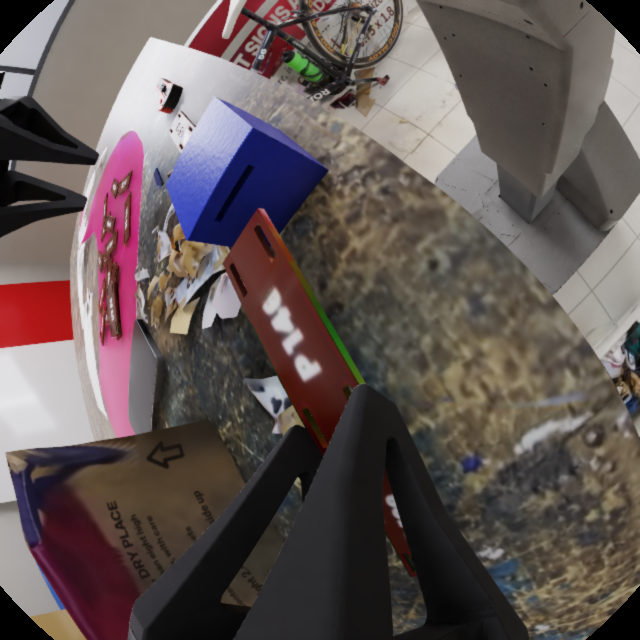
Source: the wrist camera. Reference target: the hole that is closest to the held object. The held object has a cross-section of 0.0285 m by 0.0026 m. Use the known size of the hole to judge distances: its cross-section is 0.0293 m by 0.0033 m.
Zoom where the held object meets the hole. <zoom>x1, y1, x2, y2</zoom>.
<zoom>70, 100, 430, 460</zoom>
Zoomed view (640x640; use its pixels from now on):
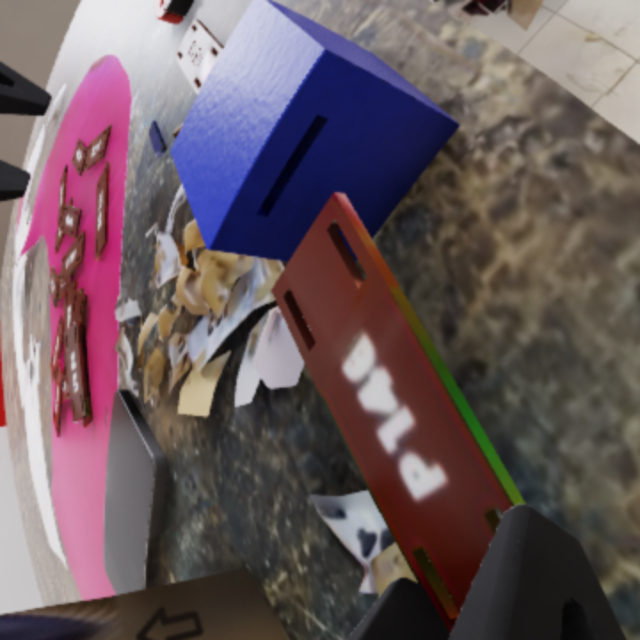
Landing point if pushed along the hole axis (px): [263, 176]
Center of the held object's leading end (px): [304, 244]
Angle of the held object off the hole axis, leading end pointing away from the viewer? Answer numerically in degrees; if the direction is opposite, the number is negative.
-8
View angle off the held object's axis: 55°
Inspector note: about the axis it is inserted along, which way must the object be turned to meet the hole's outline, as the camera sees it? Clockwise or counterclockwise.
clockwise
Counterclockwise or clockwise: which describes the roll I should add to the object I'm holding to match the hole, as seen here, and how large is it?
Clockwise, 7°.
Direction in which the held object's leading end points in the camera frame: [-0.48, -0.84, 0.23]
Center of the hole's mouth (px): [290, 167]
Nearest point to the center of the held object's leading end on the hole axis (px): [335, 233]
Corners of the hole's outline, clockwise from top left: [317, 114], [328, 119], [267, 217], [256, 214]
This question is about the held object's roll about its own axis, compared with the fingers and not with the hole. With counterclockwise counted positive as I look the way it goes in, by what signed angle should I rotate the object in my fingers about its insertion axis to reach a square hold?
-7°
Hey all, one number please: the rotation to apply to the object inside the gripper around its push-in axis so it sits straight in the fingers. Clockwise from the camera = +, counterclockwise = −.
7°
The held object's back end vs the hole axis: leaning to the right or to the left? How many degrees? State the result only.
4° left
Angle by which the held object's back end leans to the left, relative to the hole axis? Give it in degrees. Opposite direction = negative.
+4
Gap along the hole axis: 26.5 mm
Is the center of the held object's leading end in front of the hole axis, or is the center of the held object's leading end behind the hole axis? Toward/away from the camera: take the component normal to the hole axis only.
In front
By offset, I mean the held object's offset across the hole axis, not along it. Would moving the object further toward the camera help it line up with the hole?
No
